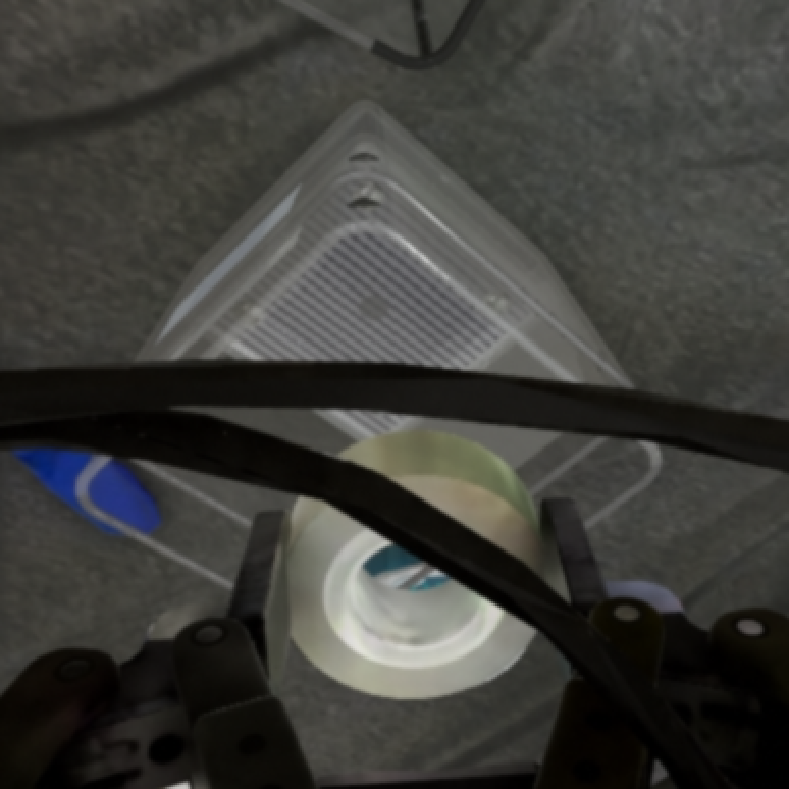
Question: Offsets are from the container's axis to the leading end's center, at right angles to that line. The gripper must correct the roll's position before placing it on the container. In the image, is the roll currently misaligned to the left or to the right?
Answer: To the right
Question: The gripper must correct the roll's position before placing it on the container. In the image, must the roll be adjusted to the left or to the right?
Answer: To the left
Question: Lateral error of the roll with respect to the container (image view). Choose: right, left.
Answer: Right
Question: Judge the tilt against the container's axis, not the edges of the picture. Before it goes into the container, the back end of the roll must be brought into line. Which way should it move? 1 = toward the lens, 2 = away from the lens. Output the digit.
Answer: 2
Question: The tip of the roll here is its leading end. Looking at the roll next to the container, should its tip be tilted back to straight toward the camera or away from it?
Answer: Its tip should be tilted back toward the camera.
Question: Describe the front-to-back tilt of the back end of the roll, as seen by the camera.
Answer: Leaning toward the camera
